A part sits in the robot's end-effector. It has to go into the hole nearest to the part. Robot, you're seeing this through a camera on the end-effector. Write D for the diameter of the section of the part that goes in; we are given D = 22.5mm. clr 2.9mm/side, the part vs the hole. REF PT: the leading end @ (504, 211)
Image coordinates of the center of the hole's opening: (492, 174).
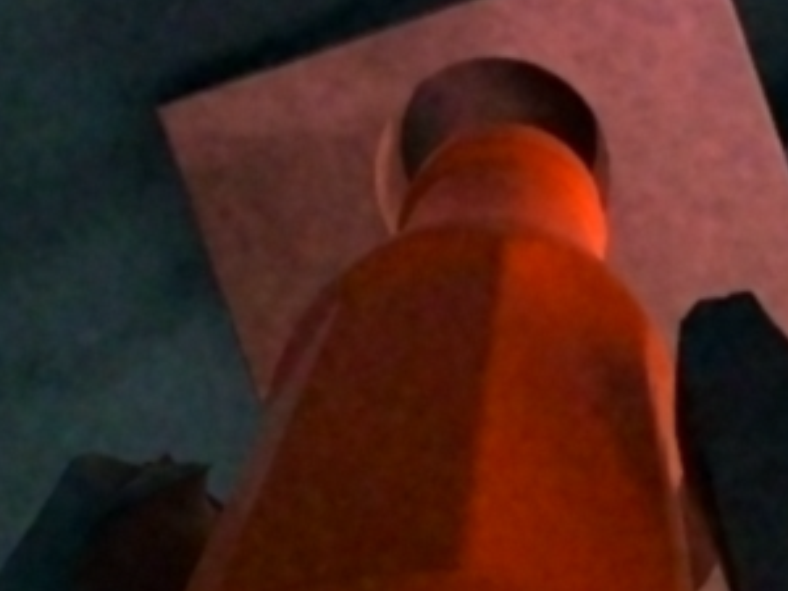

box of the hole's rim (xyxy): [375, 57, 610, 291]
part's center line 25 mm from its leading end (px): (486, 334)
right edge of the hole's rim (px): (610, 174)
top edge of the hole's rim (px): (492, 56)
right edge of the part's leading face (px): (600, 213)
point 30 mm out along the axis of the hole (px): (482, 235)
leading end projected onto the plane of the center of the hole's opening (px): (507, 180)
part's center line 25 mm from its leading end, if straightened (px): (497, 280)
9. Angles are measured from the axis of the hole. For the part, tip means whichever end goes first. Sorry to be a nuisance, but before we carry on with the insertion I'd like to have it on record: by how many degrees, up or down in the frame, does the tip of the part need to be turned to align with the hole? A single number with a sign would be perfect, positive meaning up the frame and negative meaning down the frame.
-10°
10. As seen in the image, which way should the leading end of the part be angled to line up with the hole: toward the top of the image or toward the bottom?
bottom
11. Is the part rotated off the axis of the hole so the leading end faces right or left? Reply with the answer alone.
right
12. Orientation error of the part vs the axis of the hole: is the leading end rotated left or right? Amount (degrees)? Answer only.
right, 2 deg
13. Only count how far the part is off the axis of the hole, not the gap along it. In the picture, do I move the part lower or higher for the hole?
Move it higher in the picture.
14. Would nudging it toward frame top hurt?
No
